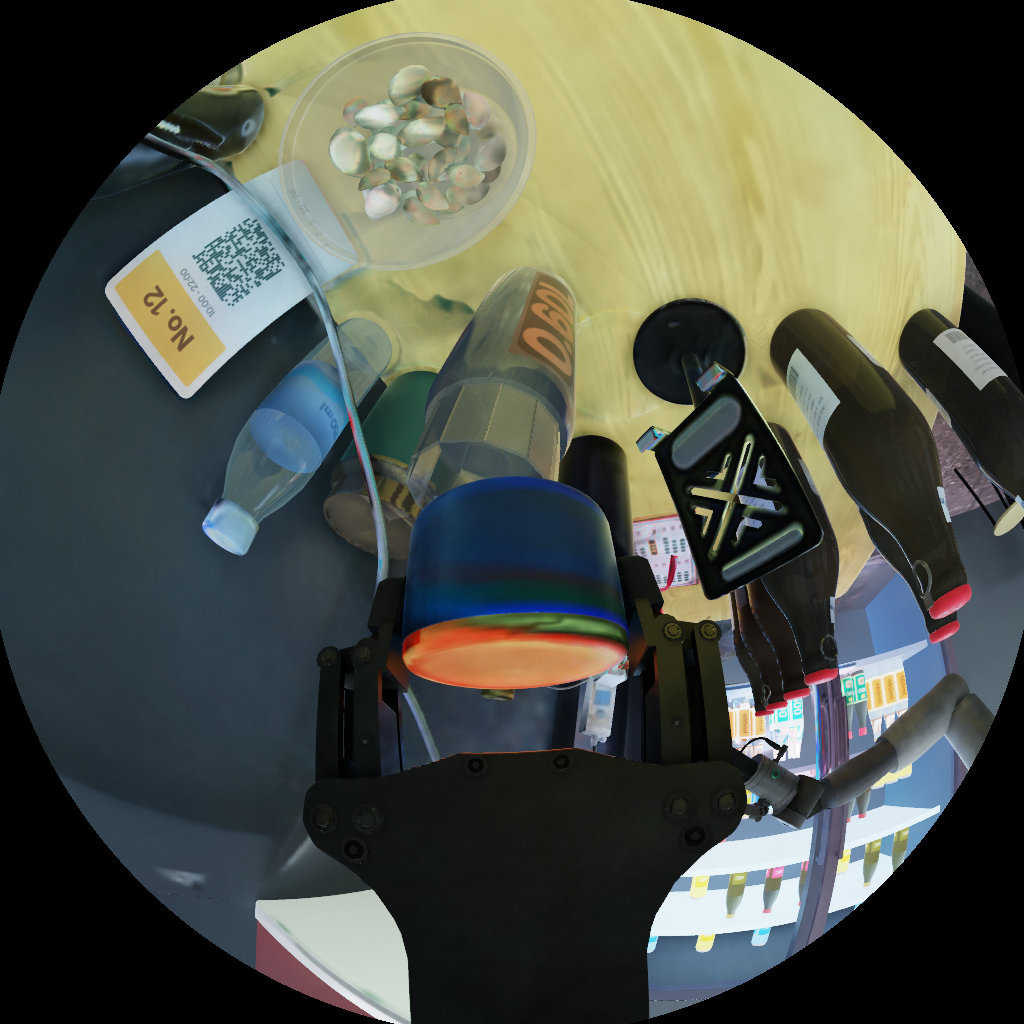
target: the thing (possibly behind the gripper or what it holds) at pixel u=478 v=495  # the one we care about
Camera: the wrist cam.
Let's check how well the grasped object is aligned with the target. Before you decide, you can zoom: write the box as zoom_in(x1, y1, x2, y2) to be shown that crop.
zoom_in(330, 410, 690, 770)
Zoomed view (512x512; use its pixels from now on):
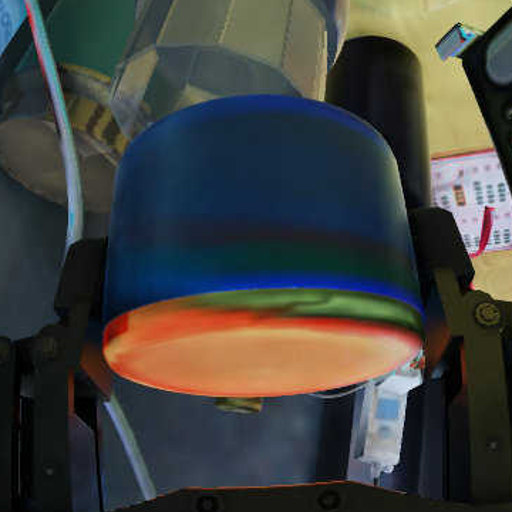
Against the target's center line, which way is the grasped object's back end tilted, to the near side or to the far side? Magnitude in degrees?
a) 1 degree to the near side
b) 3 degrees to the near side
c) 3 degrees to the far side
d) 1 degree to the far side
b
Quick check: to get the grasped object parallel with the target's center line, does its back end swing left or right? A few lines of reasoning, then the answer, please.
Leading end at (256, 190)
30 mm back along its center line: (262, 318)
If it were straight, that would be at (234, 317)
The difference has a component of 27.6 px right
At about 5.08 px/mm, that's 27.6 / 5.08 = 5.4 mm
Its back end leans asin(5.4 / 30) = 10° that way, so its leading end points left
So: left
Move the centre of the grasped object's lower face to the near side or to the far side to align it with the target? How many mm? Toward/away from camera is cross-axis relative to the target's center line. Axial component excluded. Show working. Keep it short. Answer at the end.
Leading end at (256, 190), target at (211, 122)
Gap along the axis ≈ 20.6 mm
Pushed straight on, it lands at (269, 120)
Its miss has a component of 14.3 px to the near side
Scale that way ≈ 2.47 px/mm
Offset = 14.3 / 2.47 = 5.8 mm
So: far side, 5.8 mm
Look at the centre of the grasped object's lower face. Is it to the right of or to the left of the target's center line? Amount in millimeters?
right, 14.1 mm
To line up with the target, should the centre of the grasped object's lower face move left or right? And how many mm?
left, 14.1 mm
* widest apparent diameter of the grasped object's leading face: 280 px
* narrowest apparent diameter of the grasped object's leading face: 159 px
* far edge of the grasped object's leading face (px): (238, 252)
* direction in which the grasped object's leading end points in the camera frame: [-0.04, -0.79, 0.62]
